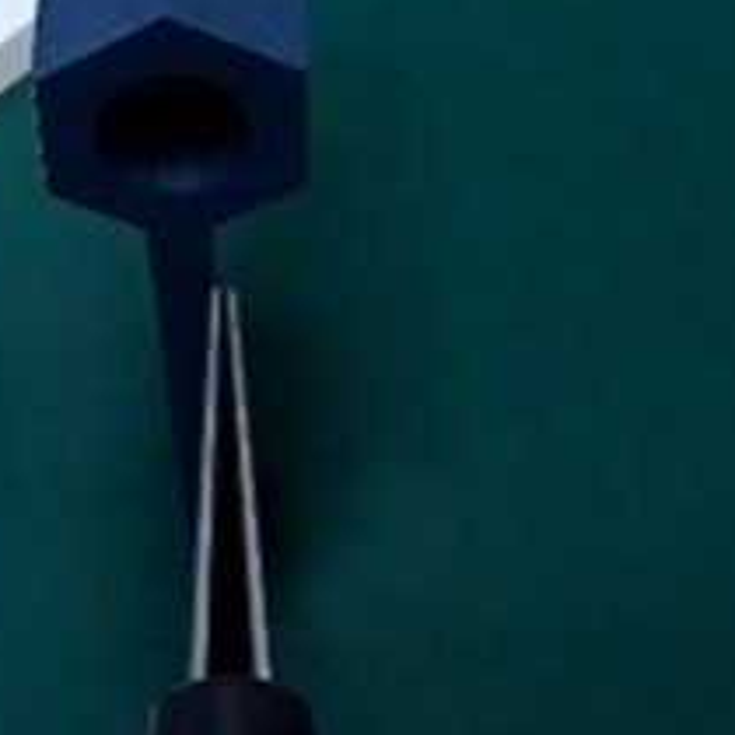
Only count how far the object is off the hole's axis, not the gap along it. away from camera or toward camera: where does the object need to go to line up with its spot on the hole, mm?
away from camera, 1 mm

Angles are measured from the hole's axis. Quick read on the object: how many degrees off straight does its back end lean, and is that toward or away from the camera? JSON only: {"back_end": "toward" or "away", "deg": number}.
{"back_end": "away", "deg": 18.1}

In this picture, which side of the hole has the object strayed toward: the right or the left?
It has strayed toward the right.

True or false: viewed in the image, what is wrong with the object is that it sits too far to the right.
True
